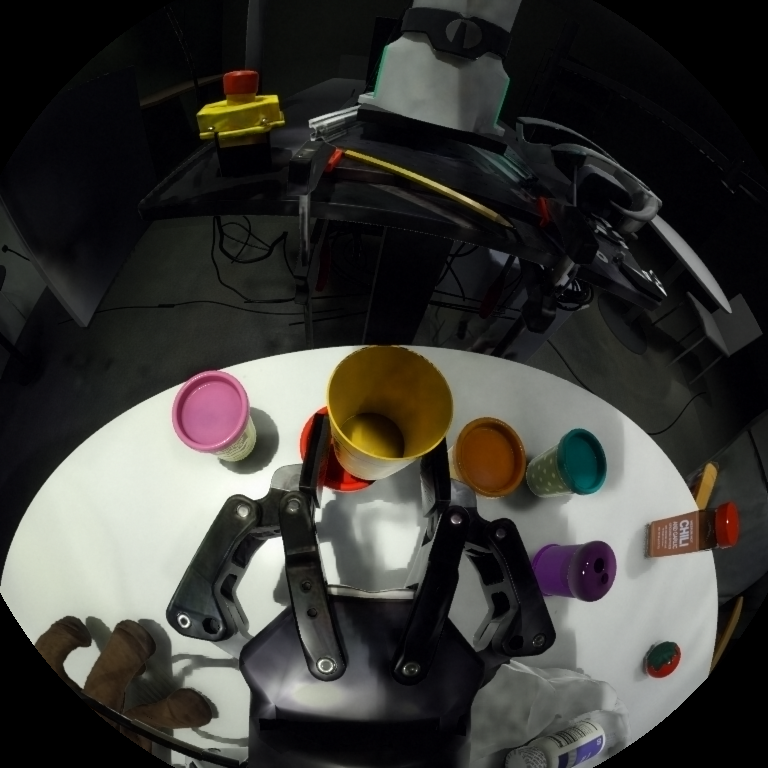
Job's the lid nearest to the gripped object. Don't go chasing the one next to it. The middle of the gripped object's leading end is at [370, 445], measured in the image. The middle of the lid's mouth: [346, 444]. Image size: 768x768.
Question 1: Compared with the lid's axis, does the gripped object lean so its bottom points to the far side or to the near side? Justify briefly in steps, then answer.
If it were straight, the gripped object would be seen about 17° from end-on
It's seen about 20° from end-on
Its tail end leans 20 - 17 = 3° to the far side, so its bottom points to the near side
=> Near side
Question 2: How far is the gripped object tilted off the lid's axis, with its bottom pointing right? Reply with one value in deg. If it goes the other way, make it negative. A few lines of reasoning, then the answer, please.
Bottom at [370, 445]
50 mm back along its center line: [390, 403]
If it were straight, that would be at [387, 408]
The difference has a component of 1.6 px right
At about 2.73 px/mm, that's 1.6 / 2.73 = 0.6 mm
Its tail end leans asin(0.6 / 50) = 1° that way, so its bottom points left
=> -1
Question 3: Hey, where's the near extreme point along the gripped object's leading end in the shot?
[359, 479]
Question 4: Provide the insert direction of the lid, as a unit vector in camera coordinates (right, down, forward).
[-0.17, 0.46, 0.87]
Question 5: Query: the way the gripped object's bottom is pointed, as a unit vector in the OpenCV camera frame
[-0.19, 0.49, 0.85]
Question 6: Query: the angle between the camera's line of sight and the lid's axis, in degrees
16
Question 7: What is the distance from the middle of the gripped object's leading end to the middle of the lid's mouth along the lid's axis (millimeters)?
8.9
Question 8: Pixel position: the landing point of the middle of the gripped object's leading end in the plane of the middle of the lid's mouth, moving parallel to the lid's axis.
[367, 449]
